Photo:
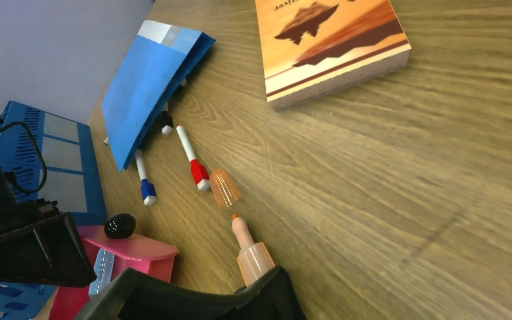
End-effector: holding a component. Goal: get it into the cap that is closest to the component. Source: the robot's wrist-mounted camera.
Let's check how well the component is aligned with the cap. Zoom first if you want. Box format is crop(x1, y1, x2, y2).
crop(180, 170, 280, 270)
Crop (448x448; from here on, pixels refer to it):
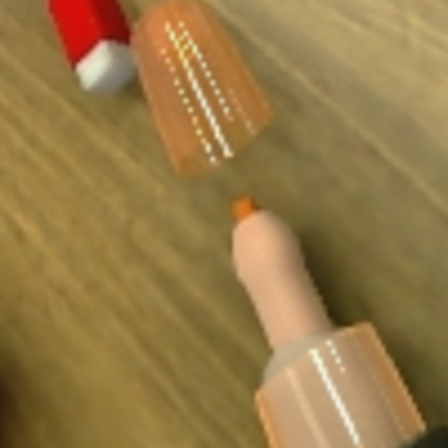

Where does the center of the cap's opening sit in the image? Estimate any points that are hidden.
[224, 143]

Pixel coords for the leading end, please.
[241, 198]

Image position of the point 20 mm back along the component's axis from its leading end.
[281, 290]

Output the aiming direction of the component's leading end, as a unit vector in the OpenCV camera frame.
[-0.45, -0.71, 0.54]

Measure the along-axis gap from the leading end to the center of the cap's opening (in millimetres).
13

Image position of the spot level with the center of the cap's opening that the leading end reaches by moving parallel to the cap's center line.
[215, 143]

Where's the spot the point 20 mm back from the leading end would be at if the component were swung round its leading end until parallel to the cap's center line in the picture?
[284, 289]

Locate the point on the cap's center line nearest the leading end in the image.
[250, 197]

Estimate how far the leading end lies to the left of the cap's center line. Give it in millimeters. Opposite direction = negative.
2

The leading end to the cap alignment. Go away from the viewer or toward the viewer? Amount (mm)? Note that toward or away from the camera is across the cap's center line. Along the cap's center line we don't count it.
Unclear from this view: probably between 5 mm toward and 6 mm away. A closer look or another angle would help.
